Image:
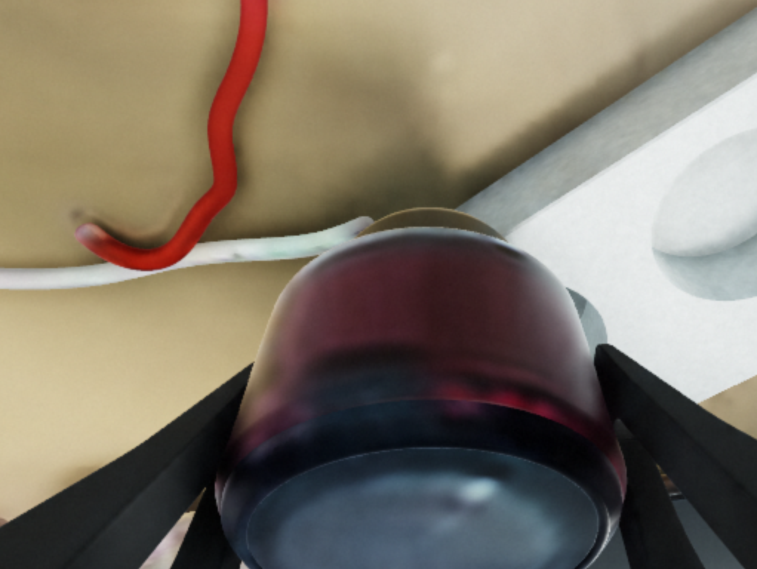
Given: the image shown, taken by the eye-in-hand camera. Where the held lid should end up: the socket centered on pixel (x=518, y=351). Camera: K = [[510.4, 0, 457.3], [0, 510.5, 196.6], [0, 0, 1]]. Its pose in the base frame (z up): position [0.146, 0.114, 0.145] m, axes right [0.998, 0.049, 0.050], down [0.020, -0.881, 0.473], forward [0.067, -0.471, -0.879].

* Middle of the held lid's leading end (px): (431, 276)
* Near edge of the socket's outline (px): (513, 280)
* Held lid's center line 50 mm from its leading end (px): (430, 456)
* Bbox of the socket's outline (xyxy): [429, 280, 607, 412]
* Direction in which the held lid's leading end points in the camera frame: [-0.04, -0.54, 0.84]
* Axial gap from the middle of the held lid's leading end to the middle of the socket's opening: 3.8 mm
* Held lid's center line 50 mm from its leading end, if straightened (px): (432, 444)
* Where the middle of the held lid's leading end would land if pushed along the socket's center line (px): (431, 267)
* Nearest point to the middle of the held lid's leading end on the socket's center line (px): (520, 361)

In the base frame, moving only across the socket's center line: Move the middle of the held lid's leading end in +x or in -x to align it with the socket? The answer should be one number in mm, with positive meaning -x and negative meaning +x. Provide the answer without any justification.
-27.7

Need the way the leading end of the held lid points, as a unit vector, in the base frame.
[0.00, 0.08, -1.00]

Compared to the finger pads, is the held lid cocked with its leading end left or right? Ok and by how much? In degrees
0 degrees

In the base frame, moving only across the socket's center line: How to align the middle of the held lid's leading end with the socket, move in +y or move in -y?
-y

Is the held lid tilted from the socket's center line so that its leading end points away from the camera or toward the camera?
Toward

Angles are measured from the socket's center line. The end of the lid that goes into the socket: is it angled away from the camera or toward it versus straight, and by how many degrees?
Toward the camera, 4°

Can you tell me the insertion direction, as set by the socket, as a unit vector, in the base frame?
[0.00, 0.00, -1.00]

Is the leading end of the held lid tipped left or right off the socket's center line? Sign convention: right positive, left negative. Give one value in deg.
1

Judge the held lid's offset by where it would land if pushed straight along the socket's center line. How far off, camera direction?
35.4 mm too close to the camera.

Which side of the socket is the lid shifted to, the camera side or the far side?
The camera side, 35.4 mm.
